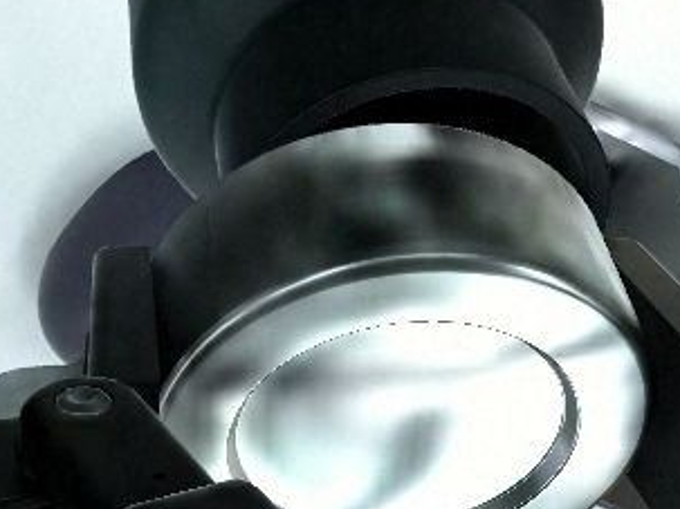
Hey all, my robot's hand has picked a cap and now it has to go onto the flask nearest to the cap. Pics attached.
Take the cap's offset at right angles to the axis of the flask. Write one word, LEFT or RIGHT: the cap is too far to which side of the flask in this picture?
LEFT
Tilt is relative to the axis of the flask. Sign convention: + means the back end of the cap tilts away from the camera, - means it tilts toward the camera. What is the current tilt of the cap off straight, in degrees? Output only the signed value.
+2
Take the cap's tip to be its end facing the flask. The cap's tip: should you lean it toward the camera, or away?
away
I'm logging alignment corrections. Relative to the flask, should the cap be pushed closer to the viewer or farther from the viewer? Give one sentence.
It should be pushed closer to the viewer.
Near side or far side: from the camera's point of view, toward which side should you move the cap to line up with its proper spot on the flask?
Near side
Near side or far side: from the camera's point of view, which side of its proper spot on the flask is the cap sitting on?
Far side
